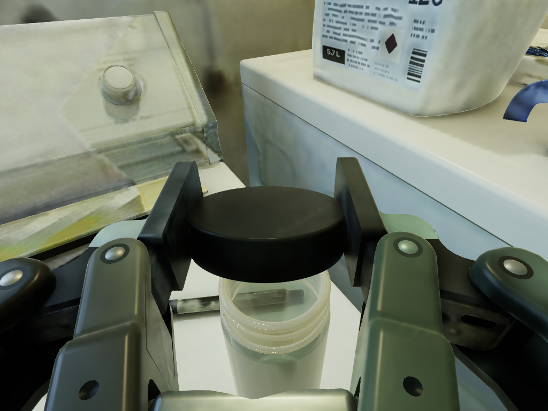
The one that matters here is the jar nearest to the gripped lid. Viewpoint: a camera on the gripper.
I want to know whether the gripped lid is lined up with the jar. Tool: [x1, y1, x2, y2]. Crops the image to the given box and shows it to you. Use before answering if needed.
[70, 111, 370, 411]
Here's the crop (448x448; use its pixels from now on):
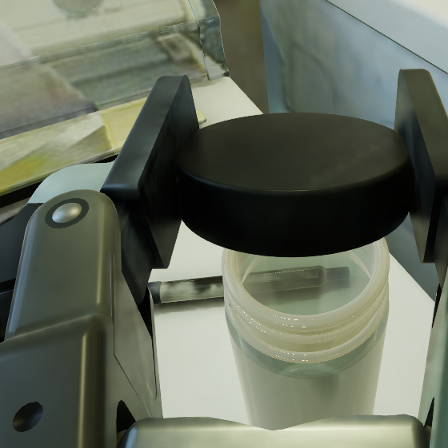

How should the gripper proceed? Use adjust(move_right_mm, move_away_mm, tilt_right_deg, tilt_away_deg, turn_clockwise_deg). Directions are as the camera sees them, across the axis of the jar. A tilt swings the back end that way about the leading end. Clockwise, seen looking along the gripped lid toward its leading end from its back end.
adjust(2.0, 2.6, -2, -18, 0)
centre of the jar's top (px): [305, 249]
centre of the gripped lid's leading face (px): [294, 196]
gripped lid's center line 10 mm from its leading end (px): [293, 155]
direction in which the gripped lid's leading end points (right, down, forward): [0.01, 0.94, 0.33]
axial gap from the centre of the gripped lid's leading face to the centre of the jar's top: 22.1 mm
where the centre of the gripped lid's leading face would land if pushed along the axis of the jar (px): [297, 258]
